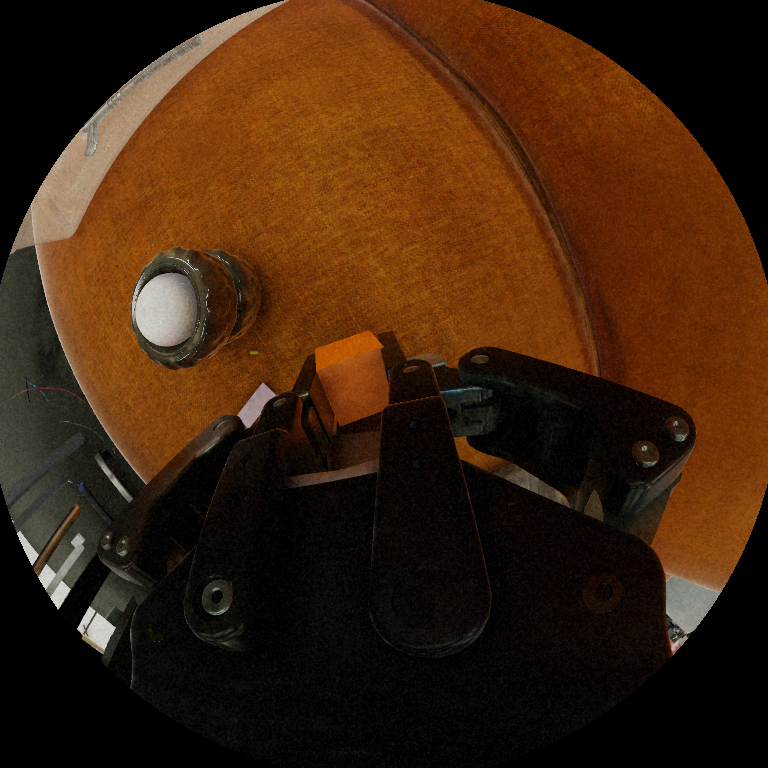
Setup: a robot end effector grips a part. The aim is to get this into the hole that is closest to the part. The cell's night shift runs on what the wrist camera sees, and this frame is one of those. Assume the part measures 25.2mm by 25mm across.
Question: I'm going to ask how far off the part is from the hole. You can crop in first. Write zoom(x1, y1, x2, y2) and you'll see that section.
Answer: zoom(290, 320, 440, 470)
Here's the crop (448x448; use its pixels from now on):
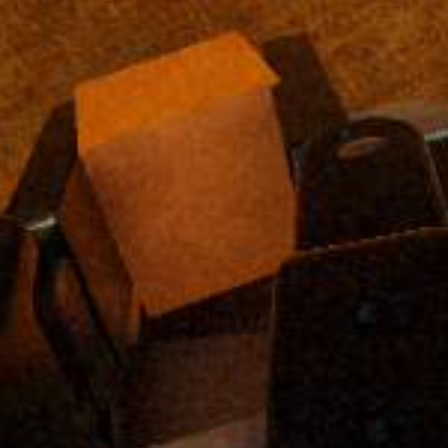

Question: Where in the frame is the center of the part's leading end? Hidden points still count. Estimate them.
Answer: x=221, y=242

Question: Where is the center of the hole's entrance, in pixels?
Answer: x=221, y=263

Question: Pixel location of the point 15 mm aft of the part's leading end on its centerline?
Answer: x=189, y=150

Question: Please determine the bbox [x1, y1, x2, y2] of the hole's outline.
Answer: [120, 195, 333, 343]

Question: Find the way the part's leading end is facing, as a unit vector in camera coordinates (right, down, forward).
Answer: [0.25, 0.85, 0.47]

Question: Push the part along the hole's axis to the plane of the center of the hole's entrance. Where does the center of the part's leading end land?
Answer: x=223, y=271

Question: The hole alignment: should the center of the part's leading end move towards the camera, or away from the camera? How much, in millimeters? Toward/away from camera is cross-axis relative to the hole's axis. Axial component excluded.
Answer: 1.9 mm away

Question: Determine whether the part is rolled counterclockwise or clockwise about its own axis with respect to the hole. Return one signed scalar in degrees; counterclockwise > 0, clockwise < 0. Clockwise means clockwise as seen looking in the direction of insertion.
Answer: 10.1

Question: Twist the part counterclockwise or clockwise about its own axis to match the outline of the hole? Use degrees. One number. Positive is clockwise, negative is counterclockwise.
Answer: 10.1

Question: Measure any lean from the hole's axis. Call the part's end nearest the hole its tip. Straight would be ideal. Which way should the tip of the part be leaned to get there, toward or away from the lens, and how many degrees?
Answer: Away from the lens, 10.1°

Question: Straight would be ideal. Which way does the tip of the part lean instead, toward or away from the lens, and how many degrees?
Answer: Toward the lens, 10.1°
